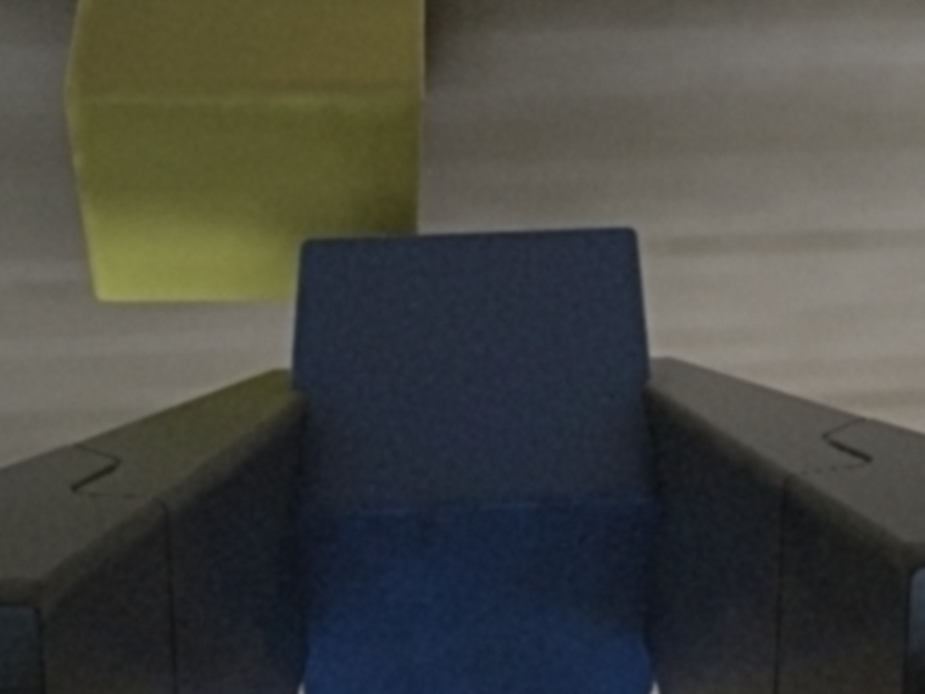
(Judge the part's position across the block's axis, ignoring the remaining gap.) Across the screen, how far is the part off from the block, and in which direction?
18.0 mm to the right
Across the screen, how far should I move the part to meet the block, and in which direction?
18.0 mm to the left
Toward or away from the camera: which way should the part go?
Toward the camera
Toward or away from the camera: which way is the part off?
Away from the camera
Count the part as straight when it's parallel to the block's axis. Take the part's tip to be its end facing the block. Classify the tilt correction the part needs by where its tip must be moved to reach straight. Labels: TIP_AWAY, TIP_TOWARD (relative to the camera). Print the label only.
TIP_TOWARD
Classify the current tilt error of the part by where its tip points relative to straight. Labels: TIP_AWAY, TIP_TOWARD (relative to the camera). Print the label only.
TIP_AWAY
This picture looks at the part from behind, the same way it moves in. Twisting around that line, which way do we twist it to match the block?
Clockwise.
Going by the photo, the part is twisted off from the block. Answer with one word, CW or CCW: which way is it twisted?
CCW
